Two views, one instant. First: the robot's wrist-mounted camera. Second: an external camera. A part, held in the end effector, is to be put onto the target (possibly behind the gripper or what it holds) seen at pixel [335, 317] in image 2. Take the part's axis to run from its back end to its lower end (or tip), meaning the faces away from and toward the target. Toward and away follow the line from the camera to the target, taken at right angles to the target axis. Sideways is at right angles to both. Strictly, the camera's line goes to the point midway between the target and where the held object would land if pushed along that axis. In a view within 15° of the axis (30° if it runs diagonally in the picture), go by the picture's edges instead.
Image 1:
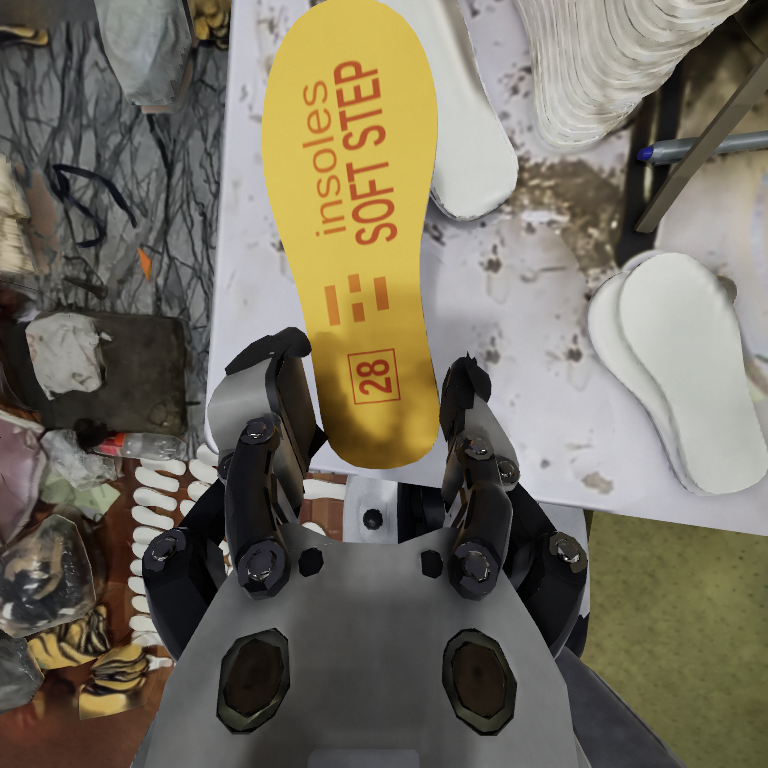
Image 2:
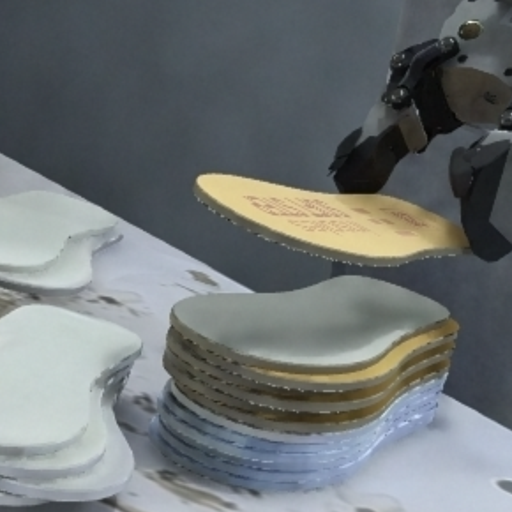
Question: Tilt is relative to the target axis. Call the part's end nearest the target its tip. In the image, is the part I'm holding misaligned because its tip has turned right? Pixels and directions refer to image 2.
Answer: No
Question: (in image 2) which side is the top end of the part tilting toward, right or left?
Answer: right
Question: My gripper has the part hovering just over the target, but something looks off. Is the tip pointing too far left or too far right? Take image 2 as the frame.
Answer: Too far left.
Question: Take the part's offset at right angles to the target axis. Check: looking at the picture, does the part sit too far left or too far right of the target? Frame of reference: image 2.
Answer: Too far left
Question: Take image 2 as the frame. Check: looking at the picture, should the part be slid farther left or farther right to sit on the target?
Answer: Farther right
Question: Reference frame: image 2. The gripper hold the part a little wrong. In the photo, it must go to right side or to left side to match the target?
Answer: Right side
